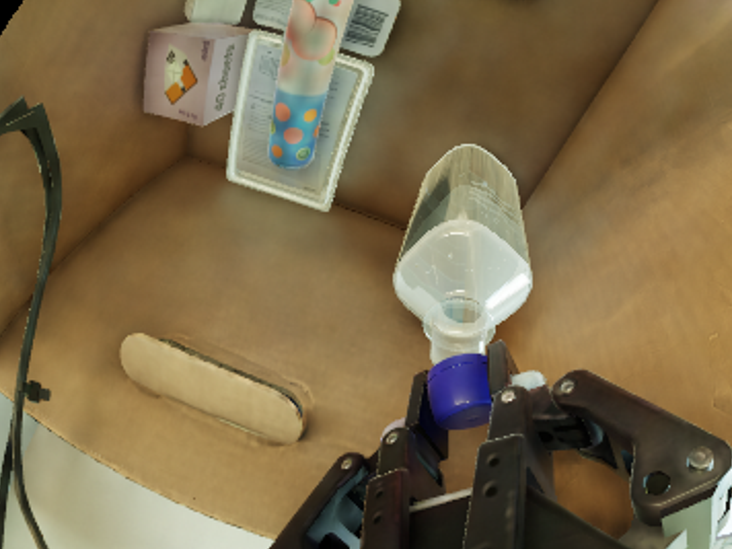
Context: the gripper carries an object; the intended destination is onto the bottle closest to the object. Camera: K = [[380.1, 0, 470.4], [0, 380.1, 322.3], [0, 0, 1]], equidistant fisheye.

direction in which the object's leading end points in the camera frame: [-0.23, -0.81, 0.53]
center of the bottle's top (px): (457, 358)
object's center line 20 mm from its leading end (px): (471, 414)
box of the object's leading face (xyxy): [426, 351, 493, 385]
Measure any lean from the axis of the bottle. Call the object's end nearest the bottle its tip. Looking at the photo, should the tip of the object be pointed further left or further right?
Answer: It should be pointed further right.
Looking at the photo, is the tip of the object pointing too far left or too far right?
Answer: It's pointing too far left.
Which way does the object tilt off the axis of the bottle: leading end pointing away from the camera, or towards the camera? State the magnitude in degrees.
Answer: towards, 11.2 deg
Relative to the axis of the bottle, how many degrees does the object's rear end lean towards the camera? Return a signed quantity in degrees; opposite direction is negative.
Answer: -11.2
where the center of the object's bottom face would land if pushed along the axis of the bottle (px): (461, 358)
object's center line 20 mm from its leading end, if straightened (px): (458, 410)
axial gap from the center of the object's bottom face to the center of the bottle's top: 6.2 mm
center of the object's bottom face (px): (460, 369)
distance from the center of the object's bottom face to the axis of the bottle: 1.7 mm
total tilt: 18.9 deg
